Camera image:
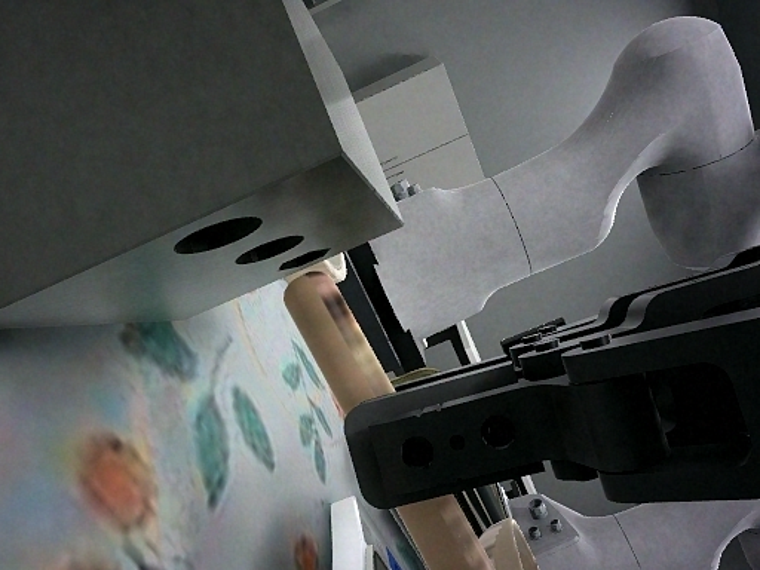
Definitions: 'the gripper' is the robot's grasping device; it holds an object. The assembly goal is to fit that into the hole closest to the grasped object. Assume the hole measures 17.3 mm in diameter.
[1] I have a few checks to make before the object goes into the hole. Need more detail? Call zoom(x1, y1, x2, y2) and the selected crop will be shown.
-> zoom(150, 210, 410, 470)
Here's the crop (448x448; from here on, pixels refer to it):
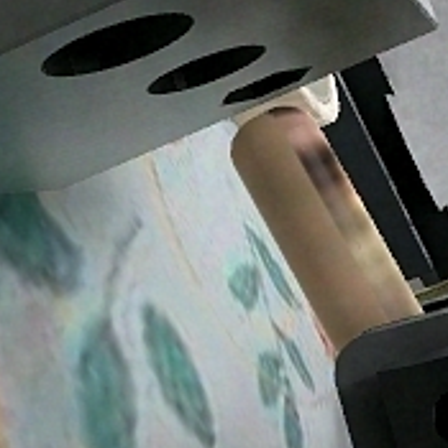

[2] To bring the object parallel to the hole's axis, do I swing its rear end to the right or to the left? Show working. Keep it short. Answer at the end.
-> Leading end at (260, 116)
30 mm back along its center line: (367, 309)
If it were straight, that would be at (340, 321)
The difference has a component of 29.1 px to the right
At about 7.51 px/mm, that's 29.1 / 7.51 = 3.9 mm
Its rear end leans asin(3.9 / 30) = 7° that way, so its leading end points to the left
So: left

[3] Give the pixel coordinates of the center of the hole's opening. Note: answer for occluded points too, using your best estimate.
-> (207, 70)

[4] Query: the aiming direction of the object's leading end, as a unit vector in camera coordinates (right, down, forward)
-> [-0.49, -0.86, 0.12]

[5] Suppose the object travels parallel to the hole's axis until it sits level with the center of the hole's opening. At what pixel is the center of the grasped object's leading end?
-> (236, 56)

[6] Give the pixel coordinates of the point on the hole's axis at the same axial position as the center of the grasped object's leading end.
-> (230, 129)
